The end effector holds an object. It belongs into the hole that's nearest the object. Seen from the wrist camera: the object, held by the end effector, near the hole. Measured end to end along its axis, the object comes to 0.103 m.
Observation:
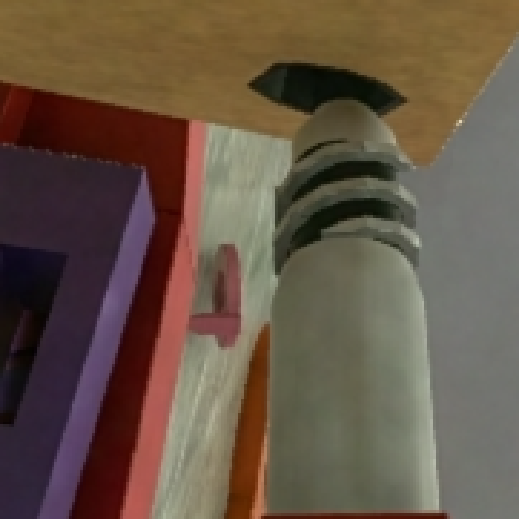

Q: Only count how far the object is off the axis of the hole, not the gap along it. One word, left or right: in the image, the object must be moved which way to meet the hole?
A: left
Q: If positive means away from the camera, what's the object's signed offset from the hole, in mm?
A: -5.1 mm
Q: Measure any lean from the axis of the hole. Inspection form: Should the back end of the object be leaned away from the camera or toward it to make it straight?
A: The back end should be leaned 28° away from the camera.
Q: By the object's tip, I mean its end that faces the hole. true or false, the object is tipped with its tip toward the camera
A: false
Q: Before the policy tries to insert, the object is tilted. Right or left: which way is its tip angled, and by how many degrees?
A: Left, 8 degrees
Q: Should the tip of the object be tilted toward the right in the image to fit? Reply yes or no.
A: yes
